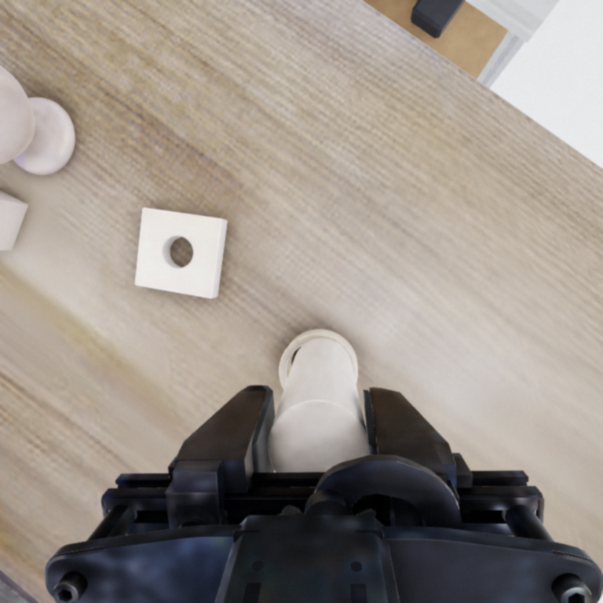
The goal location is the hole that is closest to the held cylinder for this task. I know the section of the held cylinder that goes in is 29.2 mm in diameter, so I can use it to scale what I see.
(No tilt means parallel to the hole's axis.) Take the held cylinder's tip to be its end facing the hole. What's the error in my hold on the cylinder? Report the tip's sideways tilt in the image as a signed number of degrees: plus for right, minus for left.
-4°
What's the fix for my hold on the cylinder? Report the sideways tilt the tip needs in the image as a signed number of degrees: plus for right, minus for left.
4°
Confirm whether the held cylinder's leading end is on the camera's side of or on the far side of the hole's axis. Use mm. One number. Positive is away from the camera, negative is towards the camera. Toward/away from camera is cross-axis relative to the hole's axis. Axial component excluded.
-5.2
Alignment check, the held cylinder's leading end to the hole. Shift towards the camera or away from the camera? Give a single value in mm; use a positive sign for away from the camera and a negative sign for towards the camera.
5.2
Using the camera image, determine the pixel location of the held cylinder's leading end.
[322, 366]
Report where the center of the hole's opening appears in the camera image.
[317, 373]
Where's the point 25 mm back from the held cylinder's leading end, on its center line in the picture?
[321, 381]
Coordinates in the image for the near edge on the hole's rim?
[327, 343]
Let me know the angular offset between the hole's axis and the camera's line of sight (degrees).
17
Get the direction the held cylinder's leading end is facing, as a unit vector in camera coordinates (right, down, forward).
[0.07, -0.11, 0.99]
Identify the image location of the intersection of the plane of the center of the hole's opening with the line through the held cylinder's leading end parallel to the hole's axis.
[322, 364]
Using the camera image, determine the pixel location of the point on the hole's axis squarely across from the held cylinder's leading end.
[316, 375]
